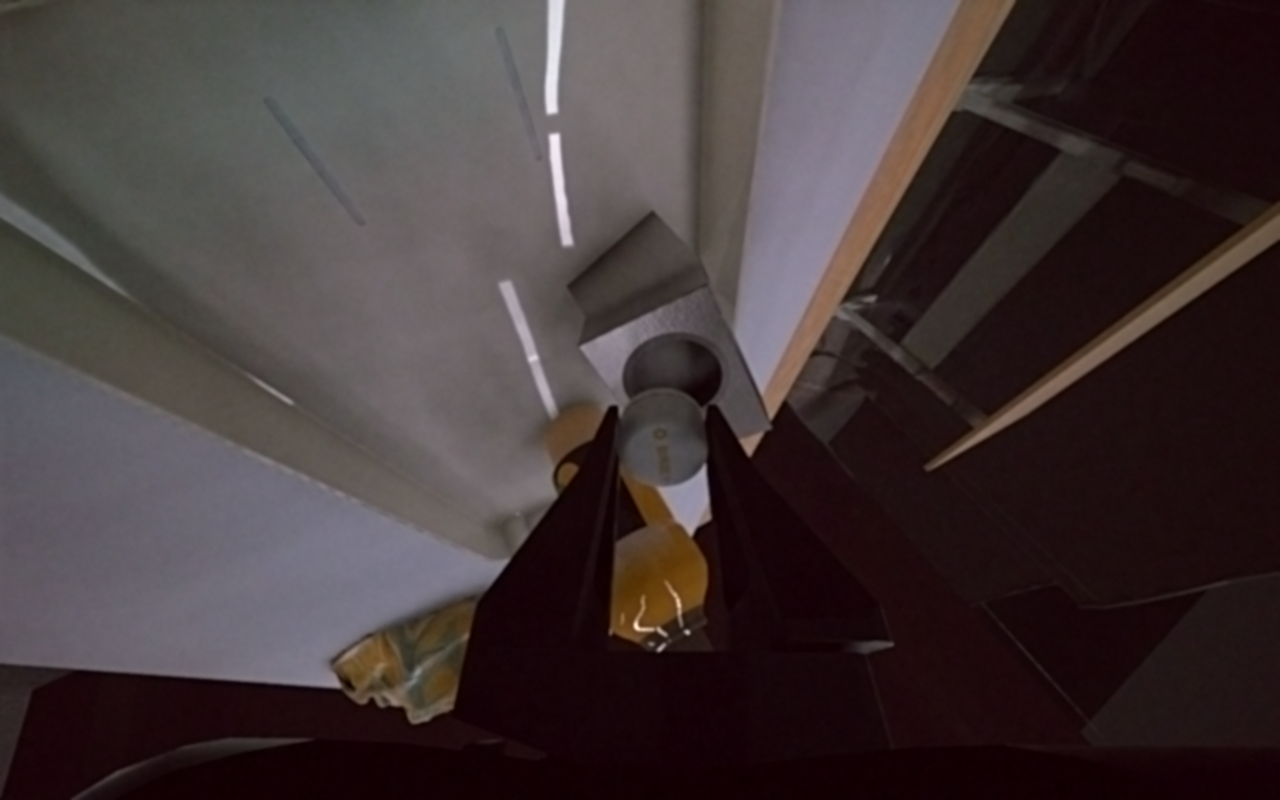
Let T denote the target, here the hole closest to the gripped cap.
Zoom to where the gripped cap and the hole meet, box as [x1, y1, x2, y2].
[530, 300, 720, 490]
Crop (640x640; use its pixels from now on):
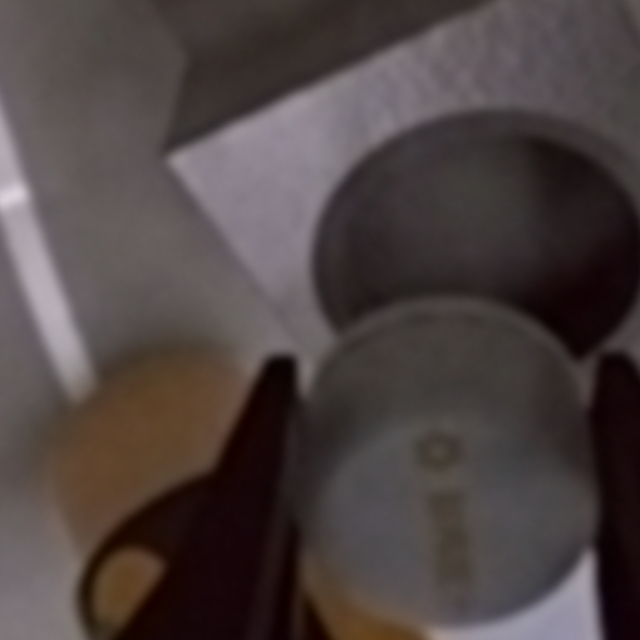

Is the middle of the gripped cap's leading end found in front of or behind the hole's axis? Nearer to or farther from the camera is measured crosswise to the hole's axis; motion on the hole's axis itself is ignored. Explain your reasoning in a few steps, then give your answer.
Leading end at (443, 414), hole at (490, 268)
Gap along the axis ≈ 16.4 mm
Pushed straight in, it lands at (440, 323)
Its miss has a component of 52.7 px away from the viewer
Scale that way ≈ 6.75 px/mm
Offset = 52.7 / 6.75 = 7.8 mm
So: behind

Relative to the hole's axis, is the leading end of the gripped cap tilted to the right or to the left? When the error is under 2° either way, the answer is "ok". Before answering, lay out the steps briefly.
Leading end at (443, 414)
10 mm back along its center line: (446, 470)
If it were straight, that would be at (444, 477)
The difference has a component of 1.8 px to the right
At about 9.52 px/mm, that's 1.8 / 9.52 = 0.2 mm
Its back end leans asin(0.2 / 10) = 1° that way, so its leading end points to the left
So: ok

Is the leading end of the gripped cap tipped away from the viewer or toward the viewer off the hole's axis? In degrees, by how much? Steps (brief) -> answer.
Leading end at (443, 414)
10 mm back along its center line: (446, 470)
If it were straight, that would be at (444, 477)
The difference has a component of 6.6 px toward the viewer
At about 6.86 px/mm, that's 6.6 / 6.86 = 1.0 mm
Its back end leans asin(1.0 / 10) = 6° that way, so its leading end points away from the viewer
So: away, 6°
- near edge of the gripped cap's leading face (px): (435, 294)
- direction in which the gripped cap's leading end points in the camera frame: [0.01, -0.54, 0.84]
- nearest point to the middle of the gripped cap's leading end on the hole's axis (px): (497, 357)
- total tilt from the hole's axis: 6°
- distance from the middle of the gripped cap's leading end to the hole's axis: 10.0 mm
